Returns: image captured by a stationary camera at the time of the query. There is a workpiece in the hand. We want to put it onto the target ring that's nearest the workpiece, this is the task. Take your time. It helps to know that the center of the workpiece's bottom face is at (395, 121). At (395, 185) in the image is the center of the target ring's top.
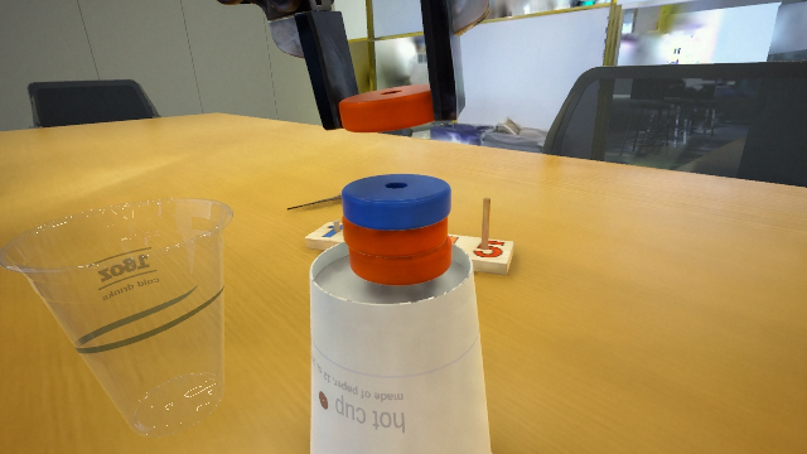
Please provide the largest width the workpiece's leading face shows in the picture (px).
106
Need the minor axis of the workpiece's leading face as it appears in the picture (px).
17
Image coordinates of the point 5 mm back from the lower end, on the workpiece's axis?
(393, 106)
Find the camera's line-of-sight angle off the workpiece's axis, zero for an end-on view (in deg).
80.9
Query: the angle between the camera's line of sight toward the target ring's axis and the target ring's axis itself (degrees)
75.3
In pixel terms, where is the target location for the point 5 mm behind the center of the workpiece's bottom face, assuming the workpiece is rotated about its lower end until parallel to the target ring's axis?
(395, 106)
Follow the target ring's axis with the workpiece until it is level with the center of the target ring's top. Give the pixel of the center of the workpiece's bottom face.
(398, 175)
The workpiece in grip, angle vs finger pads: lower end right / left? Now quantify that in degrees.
0.0 degrees
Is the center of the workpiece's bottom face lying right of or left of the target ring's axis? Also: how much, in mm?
1 mm right
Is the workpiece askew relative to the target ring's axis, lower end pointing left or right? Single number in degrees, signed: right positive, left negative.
+6.6
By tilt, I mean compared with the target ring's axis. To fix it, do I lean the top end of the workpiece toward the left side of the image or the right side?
Right side
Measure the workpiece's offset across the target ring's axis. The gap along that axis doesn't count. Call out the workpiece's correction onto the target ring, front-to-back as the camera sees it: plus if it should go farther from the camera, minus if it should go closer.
-13 mm
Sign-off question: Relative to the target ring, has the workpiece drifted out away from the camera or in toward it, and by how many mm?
Out away from the camera, 13 mm
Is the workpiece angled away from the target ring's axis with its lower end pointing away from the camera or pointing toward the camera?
Away
